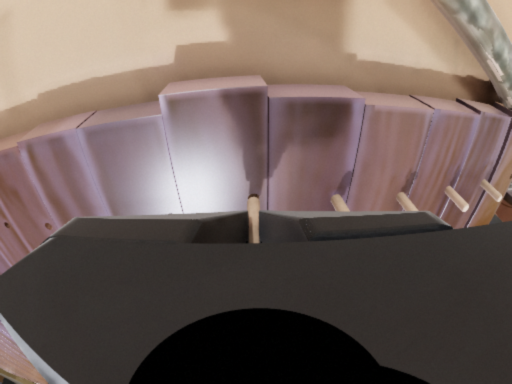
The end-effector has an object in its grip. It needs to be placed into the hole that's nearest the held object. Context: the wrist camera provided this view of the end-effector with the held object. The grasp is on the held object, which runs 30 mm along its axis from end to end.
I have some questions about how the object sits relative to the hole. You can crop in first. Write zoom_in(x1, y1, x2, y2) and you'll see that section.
zoom_in(210, 170, 310, 270)
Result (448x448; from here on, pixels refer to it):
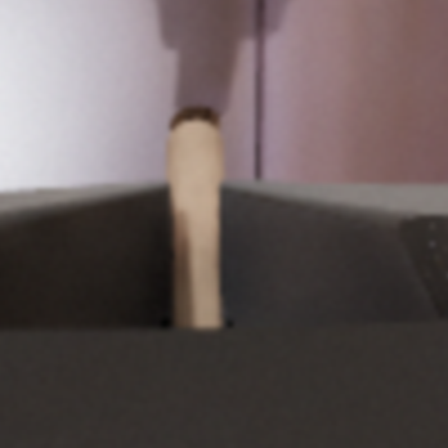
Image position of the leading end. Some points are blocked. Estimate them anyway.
(194, 137)
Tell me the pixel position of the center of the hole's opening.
(195, 127)
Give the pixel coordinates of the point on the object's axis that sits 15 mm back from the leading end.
(196, 252)
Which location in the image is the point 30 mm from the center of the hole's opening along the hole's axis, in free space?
(234, 348)
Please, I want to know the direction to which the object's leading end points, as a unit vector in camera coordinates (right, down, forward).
[-0.02, -0.66, 0.75]
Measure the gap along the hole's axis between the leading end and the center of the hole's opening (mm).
2.4
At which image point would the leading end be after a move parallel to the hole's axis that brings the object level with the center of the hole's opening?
(192, 122)
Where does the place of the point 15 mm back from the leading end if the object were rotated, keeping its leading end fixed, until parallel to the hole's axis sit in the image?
(212, 240)
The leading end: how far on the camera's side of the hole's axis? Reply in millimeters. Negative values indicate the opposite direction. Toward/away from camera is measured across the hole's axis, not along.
0.6
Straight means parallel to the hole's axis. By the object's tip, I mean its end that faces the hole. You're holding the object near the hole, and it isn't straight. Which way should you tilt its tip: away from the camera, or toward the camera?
away
